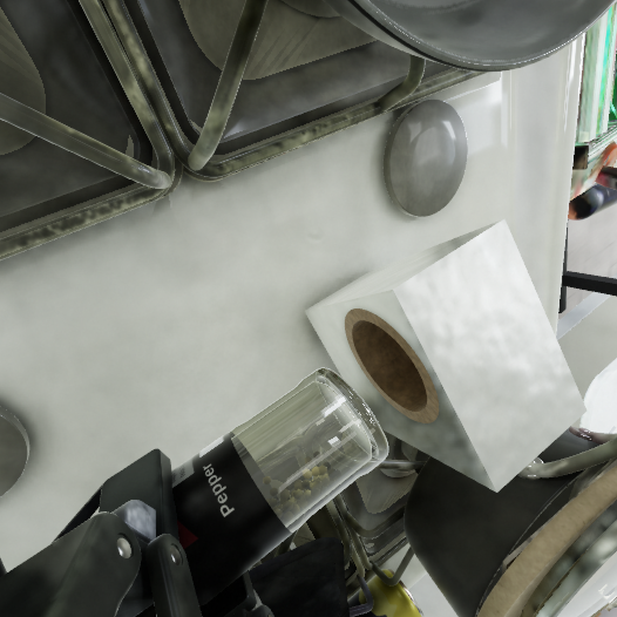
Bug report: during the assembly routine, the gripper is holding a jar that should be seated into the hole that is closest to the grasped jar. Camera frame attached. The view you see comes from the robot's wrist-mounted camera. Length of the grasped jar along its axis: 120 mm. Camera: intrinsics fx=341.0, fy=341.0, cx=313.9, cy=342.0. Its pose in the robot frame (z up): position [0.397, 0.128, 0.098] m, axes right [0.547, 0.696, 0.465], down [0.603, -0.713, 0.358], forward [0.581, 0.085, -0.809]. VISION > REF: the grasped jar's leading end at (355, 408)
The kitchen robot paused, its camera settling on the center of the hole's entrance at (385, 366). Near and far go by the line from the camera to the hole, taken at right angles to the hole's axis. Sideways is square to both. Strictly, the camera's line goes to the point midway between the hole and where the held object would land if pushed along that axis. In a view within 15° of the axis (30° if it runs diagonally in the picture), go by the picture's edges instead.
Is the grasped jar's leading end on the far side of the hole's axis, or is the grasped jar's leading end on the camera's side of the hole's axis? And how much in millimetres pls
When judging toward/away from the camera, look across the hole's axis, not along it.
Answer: Camera's side, 5 mm
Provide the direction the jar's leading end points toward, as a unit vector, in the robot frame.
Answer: [0.26, 0.97, -0.01]
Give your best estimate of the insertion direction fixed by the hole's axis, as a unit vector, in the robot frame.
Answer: [0.27, 0.96, 0.00]
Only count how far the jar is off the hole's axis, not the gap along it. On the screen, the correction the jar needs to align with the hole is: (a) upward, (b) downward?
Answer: (a) upward
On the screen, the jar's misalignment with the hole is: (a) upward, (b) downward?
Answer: (b) downward
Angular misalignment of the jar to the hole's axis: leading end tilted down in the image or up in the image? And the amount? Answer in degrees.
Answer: Up, 1°
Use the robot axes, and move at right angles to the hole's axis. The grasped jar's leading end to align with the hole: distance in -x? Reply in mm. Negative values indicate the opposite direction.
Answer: 1
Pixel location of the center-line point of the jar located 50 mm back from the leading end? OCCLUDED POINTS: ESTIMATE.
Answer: (248, 488)
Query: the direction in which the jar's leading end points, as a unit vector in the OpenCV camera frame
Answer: [0.81, -0.54, 0.24]
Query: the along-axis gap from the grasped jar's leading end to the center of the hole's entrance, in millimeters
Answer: 23 mm
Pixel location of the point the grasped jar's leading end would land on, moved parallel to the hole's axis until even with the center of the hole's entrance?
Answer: (399, 376)
